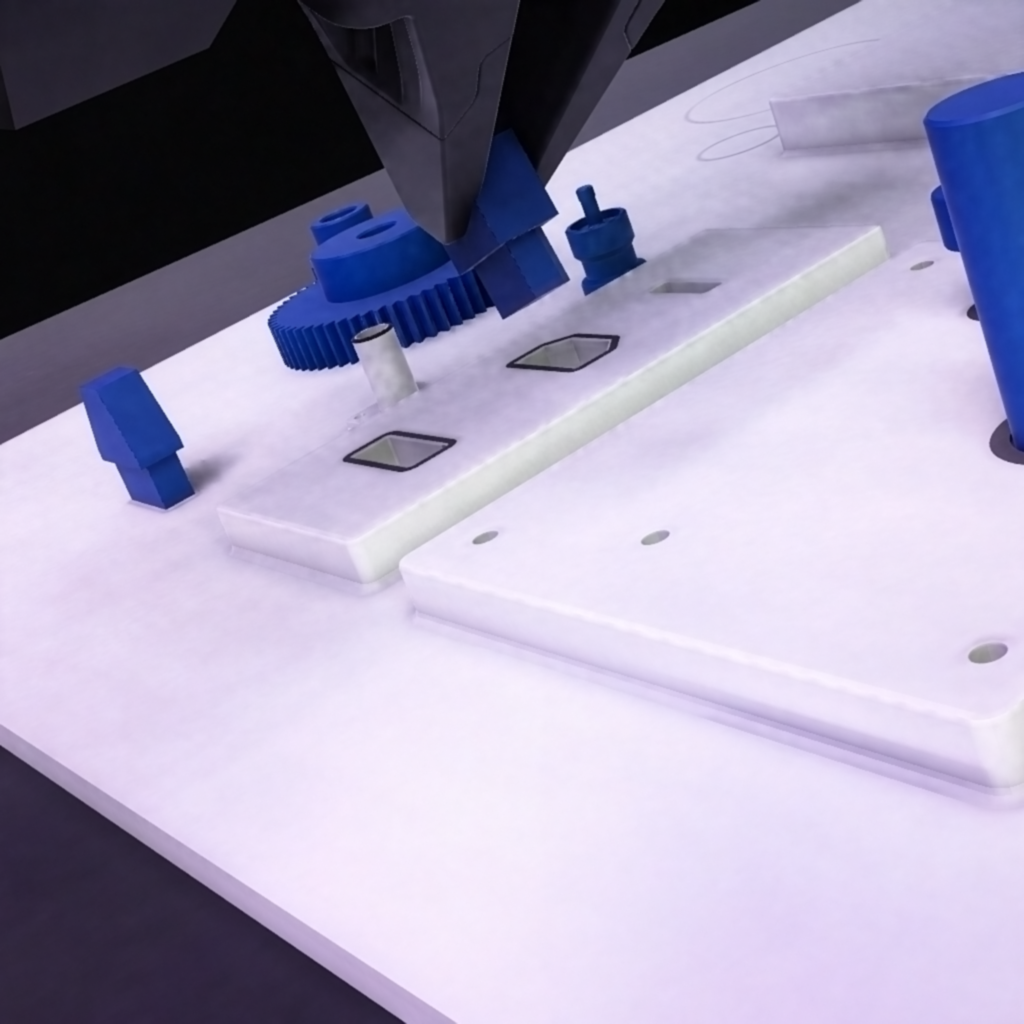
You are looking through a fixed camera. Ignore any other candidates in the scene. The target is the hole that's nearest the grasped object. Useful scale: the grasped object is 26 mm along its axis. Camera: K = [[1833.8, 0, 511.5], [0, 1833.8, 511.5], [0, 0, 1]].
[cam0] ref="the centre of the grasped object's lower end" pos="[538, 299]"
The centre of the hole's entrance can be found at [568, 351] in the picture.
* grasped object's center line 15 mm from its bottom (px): [494, 220]
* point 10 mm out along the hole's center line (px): [548, 299]
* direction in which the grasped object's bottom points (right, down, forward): [0.49, 0.87, 0.07]
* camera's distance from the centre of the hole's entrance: 31.9 cm
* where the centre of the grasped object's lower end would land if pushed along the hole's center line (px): [562, 363]
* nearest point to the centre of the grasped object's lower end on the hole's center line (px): [544, 288]
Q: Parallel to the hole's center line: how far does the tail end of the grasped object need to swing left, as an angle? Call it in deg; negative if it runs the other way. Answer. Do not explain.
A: -9
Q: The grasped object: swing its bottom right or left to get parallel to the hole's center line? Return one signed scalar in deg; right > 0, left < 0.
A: -9
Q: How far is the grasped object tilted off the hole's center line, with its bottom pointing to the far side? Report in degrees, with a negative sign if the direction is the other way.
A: -15
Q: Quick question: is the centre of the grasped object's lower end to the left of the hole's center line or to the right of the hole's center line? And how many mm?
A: left, 2 mm
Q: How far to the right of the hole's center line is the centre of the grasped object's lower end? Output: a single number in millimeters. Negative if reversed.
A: -2
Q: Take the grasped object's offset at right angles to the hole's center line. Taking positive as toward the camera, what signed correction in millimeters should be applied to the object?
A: -5 mm
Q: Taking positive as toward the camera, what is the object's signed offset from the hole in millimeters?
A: +5 mm
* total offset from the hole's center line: 6 mm
